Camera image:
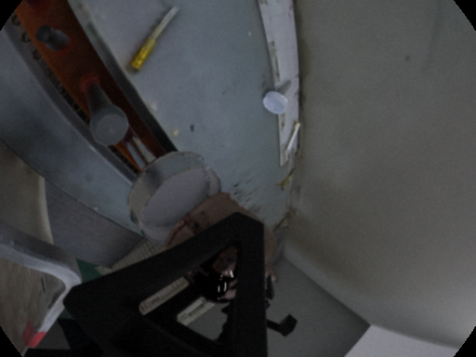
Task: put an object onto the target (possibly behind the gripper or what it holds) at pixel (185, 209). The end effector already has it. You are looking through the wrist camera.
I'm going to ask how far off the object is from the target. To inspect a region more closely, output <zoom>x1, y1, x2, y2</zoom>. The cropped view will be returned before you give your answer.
<zoom>120, 100, 300, 280</zoom>
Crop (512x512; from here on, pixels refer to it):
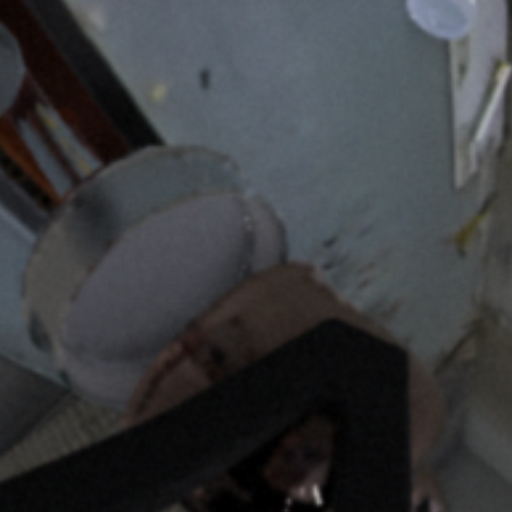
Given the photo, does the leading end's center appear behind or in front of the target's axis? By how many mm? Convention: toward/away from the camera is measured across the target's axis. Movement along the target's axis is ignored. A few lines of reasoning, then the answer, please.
Leading end at [230, 367], target at [184, 312]
Gap along the axis ≈ 5.6 mm
Pushed straight on, it lands at [214, 349]
Its miss has a component of 47.5 px away from the viewer
Scale that way ≈ 2.7 px/mm
Offset = 47.5 / 2.7 = 17.6 mm
=> 17.6 mm behind
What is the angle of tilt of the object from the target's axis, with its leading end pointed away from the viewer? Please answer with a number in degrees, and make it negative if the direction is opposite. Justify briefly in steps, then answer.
If it were straight, the object would be seen about 63° from end-on
It's seen about 69° from end-on
Its back end leans 69 - 63 = 6° away from the viewer, so its leading end points toward the viewer
=> -6
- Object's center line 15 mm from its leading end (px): [280, 417]
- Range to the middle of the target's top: 10.3 cm
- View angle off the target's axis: 55 degrees
